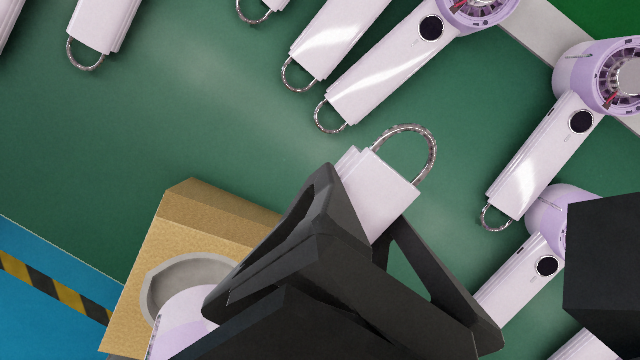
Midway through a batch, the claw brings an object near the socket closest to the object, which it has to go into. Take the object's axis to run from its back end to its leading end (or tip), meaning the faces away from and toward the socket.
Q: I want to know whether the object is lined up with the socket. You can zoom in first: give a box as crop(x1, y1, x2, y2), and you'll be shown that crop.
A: crop(120, 150, 330, 360)
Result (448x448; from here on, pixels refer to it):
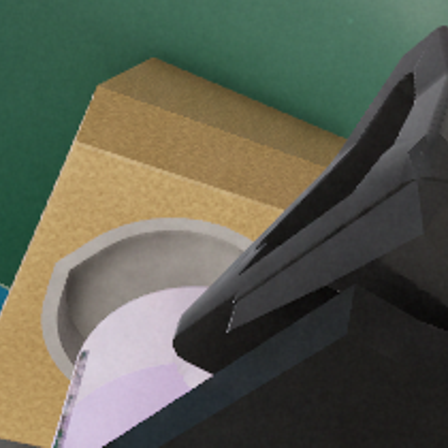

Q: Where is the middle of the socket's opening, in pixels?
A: (170, 320)

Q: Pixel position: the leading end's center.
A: (194, 373)

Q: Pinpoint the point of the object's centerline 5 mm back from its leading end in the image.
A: (192, 386)

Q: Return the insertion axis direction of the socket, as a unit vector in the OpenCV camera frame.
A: [-0.19, -0.39, 0.90]

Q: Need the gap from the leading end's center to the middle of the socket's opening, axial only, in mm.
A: 34.8 mm

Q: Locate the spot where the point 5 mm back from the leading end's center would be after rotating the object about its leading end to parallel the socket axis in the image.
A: (193, 386)

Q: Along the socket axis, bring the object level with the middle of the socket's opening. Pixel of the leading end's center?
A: (200, 295)

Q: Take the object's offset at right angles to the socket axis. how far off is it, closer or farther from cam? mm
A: closer, 10.1 mm

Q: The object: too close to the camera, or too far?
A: Too close

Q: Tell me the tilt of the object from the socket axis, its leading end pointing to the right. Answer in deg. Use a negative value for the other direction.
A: 1

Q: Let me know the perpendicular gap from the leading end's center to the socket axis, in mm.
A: 13.2 mm
